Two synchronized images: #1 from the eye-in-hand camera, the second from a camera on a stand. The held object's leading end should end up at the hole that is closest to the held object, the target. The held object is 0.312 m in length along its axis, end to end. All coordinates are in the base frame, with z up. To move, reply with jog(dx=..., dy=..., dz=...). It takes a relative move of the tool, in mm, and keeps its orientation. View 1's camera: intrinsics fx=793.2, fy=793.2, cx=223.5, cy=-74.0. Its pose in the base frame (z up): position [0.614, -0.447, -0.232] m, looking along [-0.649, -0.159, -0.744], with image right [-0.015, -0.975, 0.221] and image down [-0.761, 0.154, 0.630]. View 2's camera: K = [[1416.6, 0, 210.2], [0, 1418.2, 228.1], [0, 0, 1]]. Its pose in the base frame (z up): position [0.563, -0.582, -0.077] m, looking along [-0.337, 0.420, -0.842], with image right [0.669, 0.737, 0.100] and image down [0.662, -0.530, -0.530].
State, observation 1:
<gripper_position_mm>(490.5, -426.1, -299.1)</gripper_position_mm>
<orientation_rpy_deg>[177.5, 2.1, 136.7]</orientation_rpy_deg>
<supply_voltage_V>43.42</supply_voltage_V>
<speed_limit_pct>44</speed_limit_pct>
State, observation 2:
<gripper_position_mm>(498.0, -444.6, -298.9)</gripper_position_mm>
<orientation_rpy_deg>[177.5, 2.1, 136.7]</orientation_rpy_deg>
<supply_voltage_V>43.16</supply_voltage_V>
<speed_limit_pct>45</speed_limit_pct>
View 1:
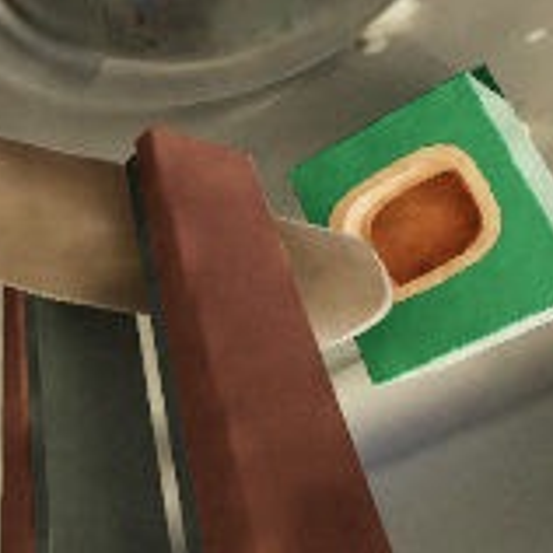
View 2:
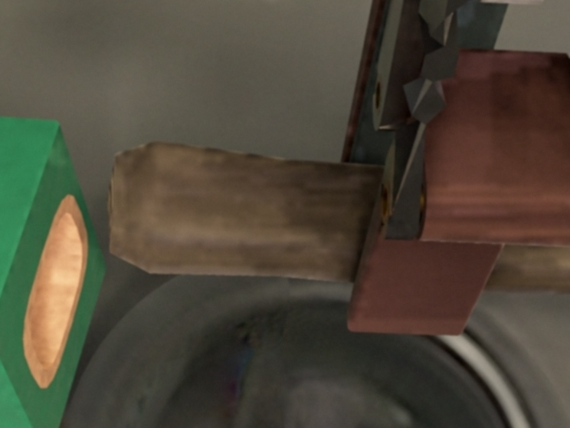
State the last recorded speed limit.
45%
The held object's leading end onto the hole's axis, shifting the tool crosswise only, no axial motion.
jog(dx=10.3, dy=-10.3, dz=-8.7)
